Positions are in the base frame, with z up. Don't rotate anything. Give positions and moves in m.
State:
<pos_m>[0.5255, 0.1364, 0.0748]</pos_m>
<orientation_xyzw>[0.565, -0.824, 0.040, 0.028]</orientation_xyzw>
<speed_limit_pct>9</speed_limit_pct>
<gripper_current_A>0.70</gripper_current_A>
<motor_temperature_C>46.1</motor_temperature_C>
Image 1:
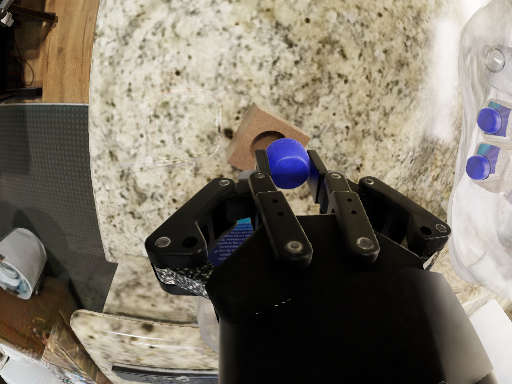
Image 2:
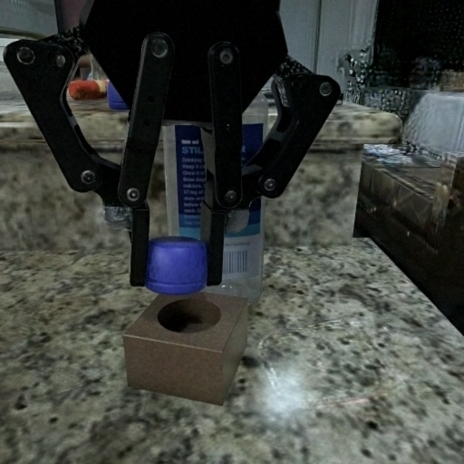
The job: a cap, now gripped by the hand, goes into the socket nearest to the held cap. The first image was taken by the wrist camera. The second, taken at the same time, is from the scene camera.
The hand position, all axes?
[0.5255, 0.1364, 0.0748]

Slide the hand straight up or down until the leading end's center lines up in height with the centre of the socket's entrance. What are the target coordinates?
[0.5255, 0.1364, 0.0564]
